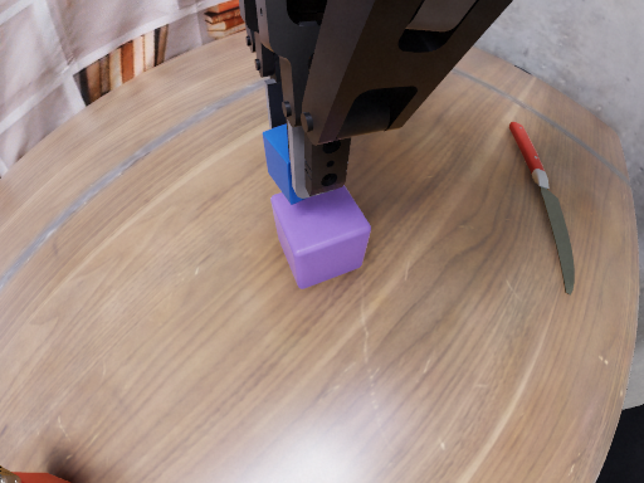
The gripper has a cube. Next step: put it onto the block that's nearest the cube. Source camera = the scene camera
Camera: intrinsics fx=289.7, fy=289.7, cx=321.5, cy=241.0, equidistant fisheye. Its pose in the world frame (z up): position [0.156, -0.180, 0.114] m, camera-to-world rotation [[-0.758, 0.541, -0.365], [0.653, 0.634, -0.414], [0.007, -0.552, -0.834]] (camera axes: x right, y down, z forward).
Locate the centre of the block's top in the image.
[319, 209]

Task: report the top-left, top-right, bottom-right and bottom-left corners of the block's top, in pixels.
[270, 194], [338, 174], [372, 227], [295, 254]

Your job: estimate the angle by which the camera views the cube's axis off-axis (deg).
45.6

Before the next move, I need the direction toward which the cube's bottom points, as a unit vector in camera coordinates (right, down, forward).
[-0.02, 0.55, 0.84]

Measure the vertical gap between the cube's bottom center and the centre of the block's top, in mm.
17

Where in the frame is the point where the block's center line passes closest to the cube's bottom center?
[319, 186]

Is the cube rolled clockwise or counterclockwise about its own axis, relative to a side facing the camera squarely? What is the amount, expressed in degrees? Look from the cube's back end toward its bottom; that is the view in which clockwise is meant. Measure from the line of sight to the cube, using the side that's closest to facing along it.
27.4° counterclockwise

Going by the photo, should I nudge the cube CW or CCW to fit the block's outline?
Nudge it 8.7° CW.

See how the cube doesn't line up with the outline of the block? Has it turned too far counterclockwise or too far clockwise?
counterclockwise

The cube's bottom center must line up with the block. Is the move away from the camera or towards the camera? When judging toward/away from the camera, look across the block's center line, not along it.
Towards

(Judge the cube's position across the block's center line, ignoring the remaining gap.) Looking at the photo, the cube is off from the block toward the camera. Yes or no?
No

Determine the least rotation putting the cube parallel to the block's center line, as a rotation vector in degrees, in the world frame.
[1, 0, 0]

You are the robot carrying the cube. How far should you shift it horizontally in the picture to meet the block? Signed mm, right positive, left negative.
+8 mm

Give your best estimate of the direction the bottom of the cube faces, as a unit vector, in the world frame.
[0.01, -0.02, -1.00]

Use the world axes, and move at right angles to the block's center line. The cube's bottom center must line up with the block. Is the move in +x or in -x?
-x

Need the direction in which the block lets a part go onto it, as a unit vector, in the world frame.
[0.00, 0.00, -1.00]

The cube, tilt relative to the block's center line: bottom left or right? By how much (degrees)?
0.9° left
